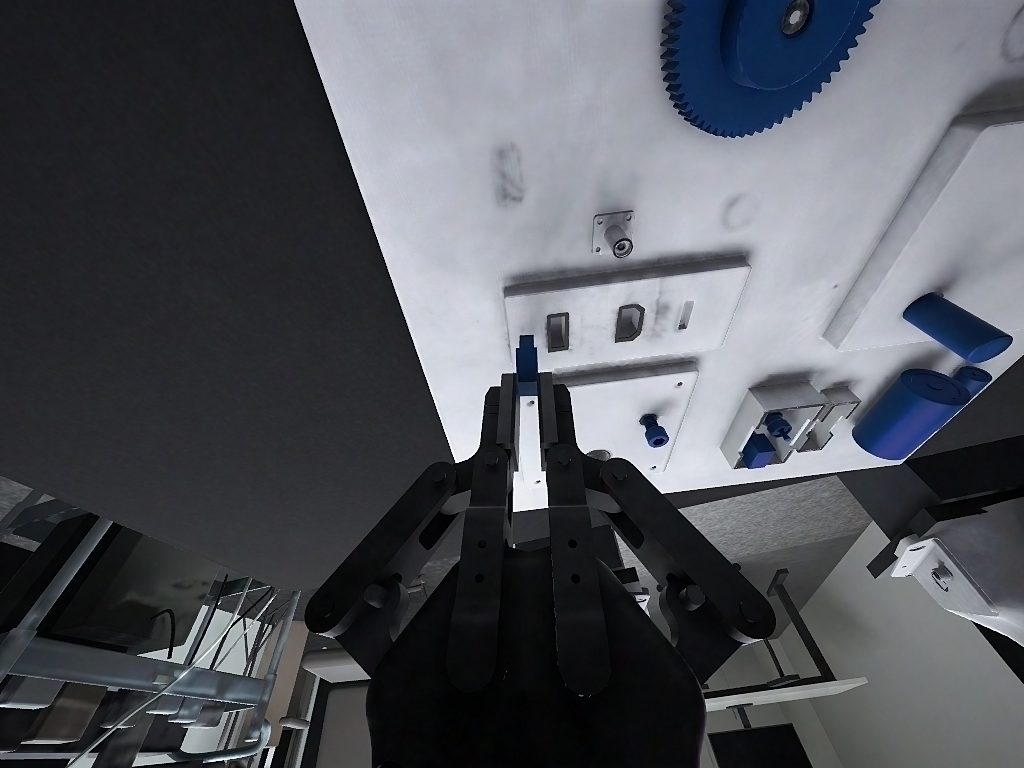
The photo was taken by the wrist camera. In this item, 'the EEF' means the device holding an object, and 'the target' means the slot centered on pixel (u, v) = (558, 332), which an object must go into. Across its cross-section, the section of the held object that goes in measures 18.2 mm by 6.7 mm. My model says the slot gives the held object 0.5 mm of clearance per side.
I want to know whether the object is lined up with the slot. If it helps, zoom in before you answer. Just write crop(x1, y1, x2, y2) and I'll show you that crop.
crop(460, 290, 590, 420)
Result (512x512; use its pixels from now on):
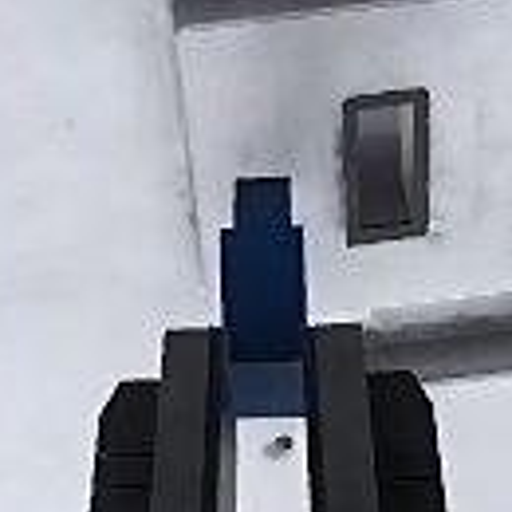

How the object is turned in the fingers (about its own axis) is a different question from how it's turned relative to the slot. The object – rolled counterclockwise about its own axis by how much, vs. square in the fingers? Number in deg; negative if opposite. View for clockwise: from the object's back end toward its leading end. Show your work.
Across its leading end, its midline runs from (239, 234) to (293, 232)
Square in the fingers, that would run from (239, 234) to (293, 232)
So it's rolled about 0°
Answer: 0

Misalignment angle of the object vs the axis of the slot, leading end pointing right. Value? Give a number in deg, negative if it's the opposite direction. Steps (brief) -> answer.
Leading end at (266, 233)
20 mm back along its center line: (266, 352)
If it were straight, that would be at (285, 341)
The difference has a component of 21.4 px left
At about 8.71 px/mm, that's 21.4 / 8.71 = 2.5 mm
Its back end leans asin(2.5 / 20) = 7° that way, so its leading end points right
Answer: 7

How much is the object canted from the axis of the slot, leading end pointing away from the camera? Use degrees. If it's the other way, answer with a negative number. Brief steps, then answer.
If it were straight, the object would be seen about 39° from end-on
It's seen about 43° from end-on
Its back end leans 43 - 39 = 4° away from the camera, so its leading end points toward the camera
Answer: -4

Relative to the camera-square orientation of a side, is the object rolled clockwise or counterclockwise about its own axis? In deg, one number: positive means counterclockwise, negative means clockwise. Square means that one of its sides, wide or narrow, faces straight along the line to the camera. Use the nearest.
3

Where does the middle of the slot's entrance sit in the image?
(385, 169)

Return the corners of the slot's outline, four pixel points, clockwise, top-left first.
(355, 110), (415, 102), (414, 224), (358, 231)

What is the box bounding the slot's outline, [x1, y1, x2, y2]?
[355, 102, 415, 231]

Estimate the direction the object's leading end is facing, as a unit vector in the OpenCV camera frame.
[0.03, -0.75, 0.66]

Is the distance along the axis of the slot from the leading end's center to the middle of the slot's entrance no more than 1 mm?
no

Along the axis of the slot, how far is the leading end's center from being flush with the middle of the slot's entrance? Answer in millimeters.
10.7 mm

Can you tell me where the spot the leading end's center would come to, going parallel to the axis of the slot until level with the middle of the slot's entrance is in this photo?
(256, 181)
